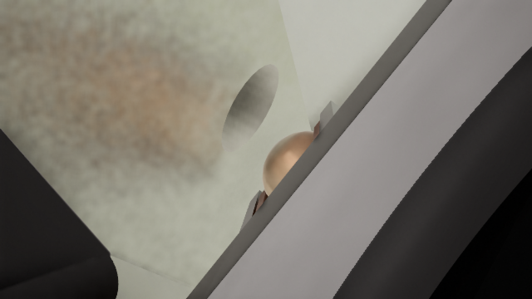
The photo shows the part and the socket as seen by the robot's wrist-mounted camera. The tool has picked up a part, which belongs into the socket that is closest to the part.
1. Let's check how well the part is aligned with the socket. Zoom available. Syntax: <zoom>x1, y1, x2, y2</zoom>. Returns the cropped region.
<zoom>170, 10, 390, 230</zoom>
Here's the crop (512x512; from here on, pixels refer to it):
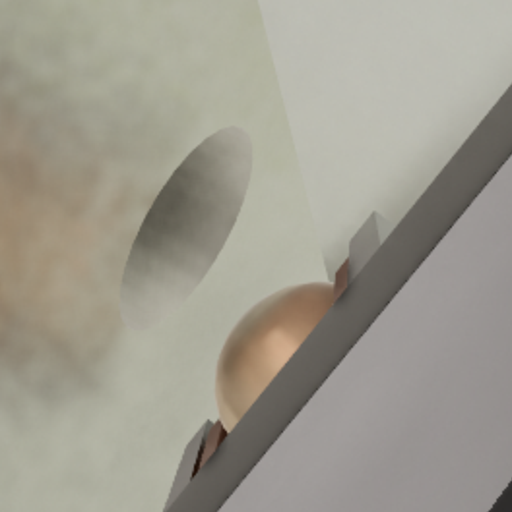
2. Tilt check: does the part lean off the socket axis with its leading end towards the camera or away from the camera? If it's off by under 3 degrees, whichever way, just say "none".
none
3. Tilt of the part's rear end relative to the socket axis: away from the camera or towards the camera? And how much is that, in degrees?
towards, 1.1 degrees
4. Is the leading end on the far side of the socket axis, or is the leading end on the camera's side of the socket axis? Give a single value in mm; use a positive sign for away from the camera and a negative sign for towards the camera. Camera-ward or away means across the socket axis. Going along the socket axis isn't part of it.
6.2
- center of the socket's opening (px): (188, 230)
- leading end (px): (247, 317)
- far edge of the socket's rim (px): (221, 250)
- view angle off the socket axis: 69.2 degrees
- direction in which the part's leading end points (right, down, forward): [-0.68, -0.66, 0.31]
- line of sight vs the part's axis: 72.6 degrees
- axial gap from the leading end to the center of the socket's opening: 7.1 mm
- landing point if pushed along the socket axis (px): (185, 281)
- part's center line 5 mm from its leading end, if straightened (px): (292, 343)
